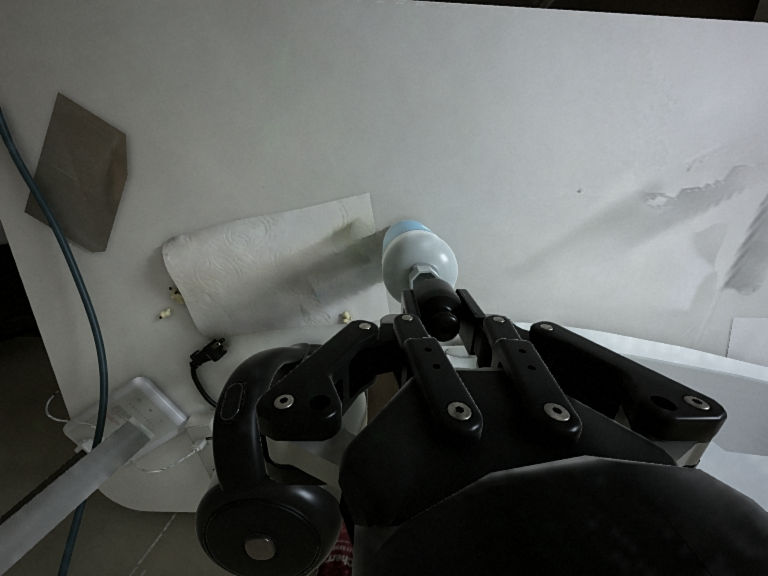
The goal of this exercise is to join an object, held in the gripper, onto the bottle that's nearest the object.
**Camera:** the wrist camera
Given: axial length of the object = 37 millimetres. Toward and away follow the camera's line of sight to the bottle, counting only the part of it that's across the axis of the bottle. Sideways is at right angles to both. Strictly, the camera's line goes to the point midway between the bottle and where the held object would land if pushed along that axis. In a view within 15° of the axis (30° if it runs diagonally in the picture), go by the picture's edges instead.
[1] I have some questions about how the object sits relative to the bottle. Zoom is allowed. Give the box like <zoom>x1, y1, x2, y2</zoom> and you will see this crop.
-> <zoom>380, 250, 480, 350</zoom>
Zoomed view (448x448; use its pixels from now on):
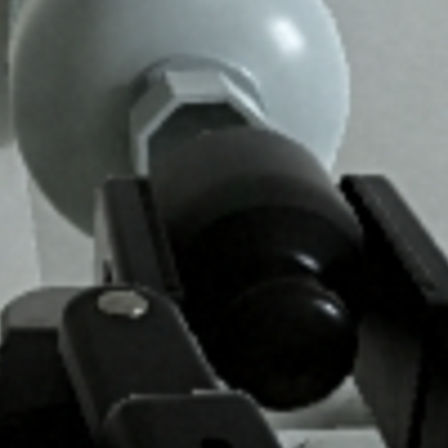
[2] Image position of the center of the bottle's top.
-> [204, 157]
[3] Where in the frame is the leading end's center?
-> [233, 219]
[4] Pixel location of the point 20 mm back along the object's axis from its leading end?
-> [262, 289]
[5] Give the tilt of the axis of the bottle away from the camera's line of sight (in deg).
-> 18.5
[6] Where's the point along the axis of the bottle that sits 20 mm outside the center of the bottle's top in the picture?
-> [223, 197]
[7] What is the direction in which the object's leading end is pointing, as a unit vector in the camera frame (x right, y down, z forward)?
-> [-0.02, -0.39, 0.92]
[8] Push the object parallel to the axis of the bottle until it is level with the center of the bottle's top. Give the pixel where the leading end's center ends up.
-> [201, 148]
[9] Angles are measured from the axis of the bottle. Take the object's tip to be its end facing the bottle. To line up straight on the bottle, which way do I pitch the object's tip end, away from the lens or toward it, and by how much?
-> Away from the lens, 5.4°
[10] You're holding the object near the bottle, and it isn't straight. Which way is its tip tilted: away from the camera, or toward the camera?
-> toward
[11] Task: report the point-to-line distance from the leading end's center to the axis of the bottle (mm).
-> 1.6
